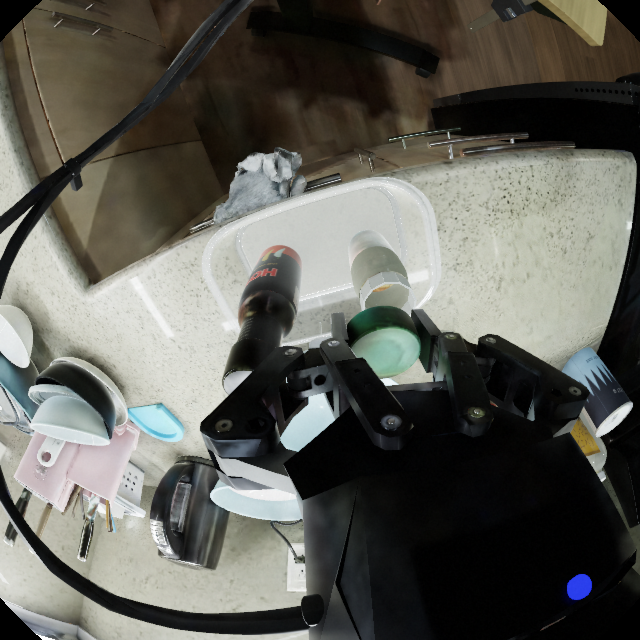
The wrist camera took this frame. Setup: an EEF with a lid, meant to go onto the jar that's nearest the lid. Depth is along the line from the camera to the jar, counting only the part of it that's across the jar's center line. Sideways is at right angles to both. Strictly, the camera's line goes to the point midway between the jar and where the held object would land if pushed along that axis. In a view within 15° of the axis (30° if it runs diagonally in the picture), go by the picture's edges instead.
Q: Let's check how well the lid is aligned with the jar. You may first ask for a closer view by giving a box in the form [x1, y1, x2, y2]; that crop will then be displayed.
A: [300, 220, 480, 400]
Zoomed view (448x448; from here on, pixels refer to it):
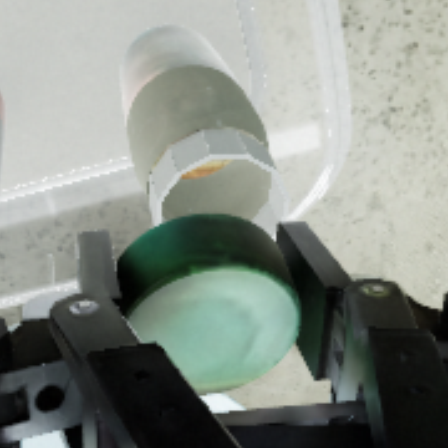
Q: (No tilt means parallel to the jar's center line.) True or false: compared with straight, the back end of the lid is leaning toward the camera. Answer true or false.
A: false
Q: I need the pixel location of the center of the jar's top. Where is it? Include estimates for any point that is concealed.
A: (223, 214)
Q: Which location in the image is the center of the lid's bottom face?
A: (196, 284)
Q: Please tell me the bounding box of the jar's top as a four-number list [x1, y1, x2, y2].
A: [155, 154, 289, 269]
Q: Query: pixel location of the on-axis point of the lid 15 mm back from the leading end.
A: (207, 330)
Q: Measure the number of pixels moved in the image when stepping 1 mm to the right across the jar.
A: 3.8
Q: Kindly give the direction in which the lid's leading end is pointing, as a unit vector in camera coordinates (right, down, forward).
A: [-0.01, -0.63, 0.78]
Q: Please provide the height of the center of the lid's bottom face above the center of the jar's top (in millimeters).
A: 27.2 mm
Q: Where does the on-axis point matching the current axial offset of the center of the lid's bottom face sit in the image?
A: (245, 279)
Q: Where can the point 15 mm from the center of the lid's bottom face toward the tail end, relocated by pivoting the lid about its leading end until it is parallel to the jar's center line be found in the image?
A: (207, 327)
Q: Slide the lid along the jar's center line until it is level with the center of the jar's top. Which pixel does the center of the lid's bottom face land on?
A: (179, 218)
